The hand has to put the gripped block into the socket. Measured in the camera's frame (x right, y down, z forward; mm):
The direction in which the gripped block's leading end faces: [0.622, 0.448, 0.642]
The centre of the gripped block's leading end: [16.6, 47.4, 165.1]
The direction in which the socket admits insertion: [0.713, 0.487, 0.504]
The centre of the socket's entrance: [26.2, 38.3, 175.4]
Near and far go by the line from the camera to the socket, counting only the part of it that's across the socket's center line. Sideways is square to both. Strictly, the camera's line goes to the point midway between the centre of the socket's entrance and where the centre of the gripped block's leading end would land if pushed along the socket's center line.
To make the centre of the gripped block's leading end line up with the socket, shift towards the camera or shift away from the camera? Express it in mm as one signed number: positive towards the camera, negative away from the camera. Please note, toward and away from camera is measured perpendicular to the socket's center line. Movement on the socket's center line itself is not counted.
-5
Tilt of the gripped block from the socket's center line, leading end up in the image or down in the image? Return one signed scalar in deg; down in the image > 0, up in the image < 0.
-1
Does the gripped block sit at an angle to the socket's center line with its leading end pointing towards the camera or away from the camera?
Away
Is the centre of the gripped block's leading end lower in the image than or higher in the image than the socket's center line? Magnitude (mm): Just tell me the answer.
Lower, 14 mm
